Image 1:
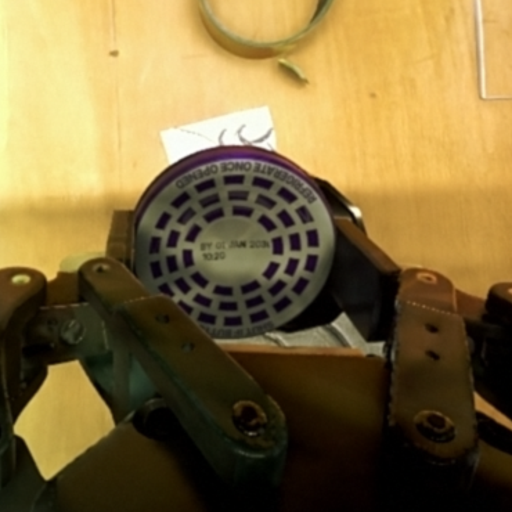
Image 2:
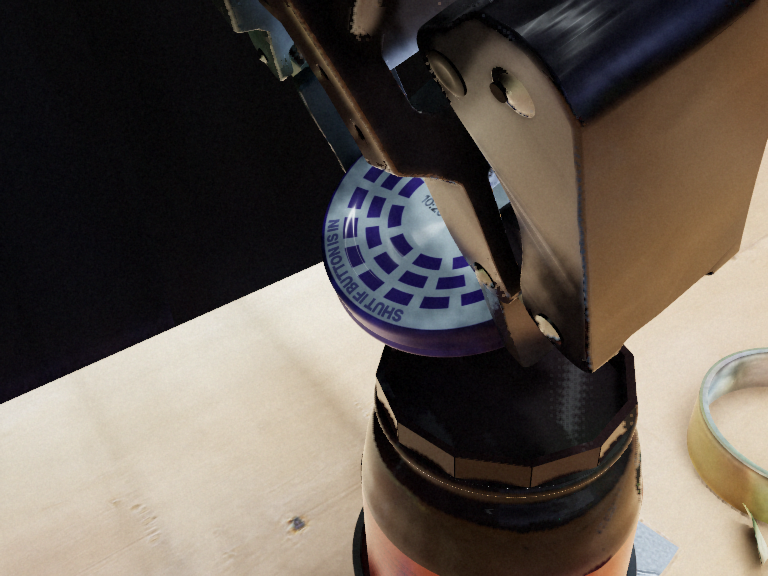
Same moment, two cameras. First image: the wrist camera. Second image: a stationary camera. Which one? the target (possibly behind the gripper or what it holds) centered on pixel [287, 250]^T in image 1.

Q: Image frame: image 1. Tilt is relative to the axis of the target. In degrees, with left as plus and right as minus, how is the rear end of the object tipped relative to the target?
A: -7°
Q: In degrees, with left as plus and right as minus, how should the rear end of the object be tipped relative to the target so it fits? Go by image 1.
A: +7°
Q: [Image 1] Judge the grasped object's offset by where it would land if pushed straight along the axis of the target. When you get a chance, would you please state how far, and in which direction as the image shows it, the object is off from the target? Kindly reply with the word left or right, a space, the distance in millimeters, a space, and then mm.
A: left 22 mm
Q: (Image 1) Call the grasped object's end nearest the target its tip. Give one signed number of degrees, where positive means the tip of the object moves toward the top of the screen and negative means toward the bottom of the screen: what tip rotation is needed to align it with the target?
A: -24
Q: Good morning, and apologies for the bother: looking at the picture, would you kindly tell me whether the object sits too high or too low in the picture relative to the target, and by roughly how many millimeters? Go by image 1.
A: Too high, by 4 mm
